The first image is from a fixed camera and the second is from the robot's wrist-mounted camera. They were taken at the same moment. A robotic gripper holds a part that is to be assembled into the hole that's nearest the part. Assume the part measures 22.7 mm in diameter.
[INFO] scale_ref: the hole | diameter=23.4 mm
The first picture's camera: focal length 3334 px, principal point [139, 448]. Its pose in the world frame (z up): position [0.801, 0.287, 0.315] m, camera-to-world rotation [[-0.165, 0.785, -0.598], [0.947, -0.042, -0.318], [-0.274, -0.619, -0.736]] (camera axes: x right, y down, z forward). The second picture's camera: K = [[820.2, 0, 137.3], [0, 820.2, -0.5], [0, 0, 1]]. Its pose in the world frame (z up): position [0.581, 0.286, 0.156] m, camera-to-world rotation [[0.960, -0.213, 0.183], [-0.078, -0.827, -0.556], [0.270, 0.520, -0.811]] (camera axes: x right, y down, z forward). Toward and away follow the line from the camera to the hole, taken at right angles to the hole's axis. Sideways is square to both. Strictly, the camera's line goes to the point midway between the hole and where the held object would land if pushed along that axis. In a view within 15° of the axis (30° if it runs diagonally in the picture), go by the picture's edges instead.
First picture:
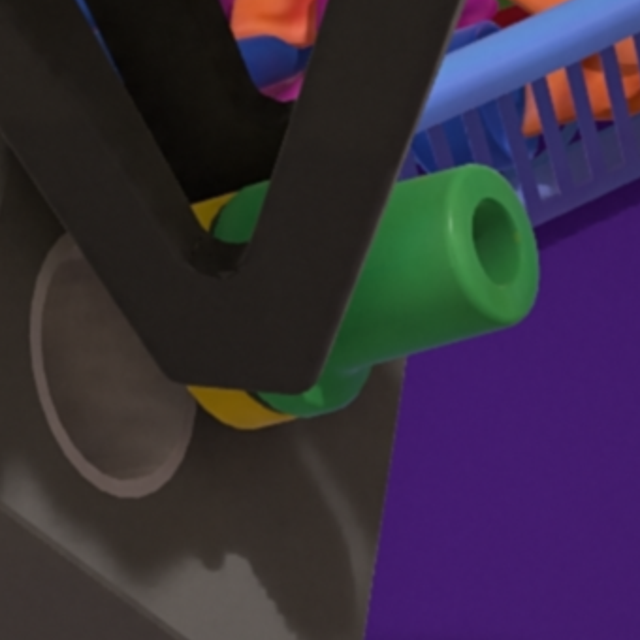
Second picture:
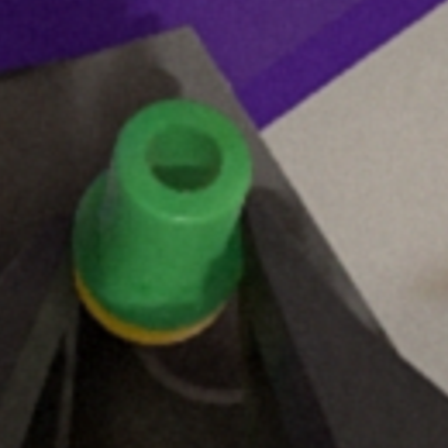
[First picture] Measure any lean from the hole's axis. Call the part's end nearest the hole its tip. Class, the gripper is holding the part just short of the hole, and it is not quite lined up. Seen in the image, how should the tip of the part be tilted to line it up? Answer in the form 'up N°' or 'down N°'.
up 4°

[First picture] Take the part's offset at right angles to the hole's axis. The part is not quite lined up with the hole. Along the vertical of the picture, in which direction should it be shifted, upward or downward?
Downward

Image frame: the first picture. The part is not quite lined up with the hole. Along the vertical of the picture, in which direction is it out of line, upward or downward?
Upward

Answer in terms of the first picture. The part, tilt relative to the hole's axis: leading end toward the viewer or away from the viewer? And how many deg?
Away, 1 degree

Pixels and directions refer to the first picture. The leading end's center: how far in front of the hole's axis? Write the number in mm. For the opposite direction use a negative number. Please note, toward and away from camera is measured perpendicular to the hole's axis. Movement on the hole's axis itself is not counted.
-9.7

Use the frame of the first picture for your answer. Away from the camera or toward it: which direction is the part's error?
Away from the camera.

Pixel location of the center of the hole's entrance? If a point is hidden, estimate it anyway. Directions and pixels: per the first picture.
[116, 359]

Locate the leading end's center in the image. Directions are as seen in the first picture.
[224, 316]

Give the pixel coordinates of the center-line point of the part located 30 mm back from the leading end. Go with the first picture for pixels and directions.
[486, 245]

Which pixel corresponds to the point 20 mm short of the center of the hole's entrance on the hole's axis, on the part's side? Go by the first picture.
[290, 327]

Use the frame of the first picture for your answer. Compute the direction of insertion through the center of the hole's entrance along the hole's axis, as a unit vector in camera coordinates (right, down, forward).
[-0.81, 0.13, 0.58]

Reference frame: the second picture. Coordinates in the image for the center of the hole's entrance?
[213, 304]

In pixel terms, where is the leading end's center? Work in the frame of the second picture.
[153, 260]

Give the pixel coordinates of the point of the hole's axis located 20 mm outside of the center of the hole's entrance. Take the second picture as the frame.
[241, 242]

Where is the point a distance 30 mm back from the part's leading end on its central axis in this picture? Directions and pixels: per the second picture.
[182, 162]

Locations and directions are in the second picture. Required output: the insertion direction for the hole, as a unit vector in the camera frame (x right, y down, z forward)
[-0.10, 0.66, 0.74]

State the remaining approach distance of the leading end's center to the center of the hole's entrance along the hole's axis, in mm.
6.7 mm

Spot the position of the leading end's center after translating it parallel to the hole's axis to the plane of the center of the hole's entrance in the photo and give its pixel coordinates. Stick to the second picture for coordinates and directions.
[147, 280]

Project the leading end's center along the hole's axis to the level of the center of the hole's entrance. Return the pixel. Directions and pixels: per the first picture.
[168, 327]
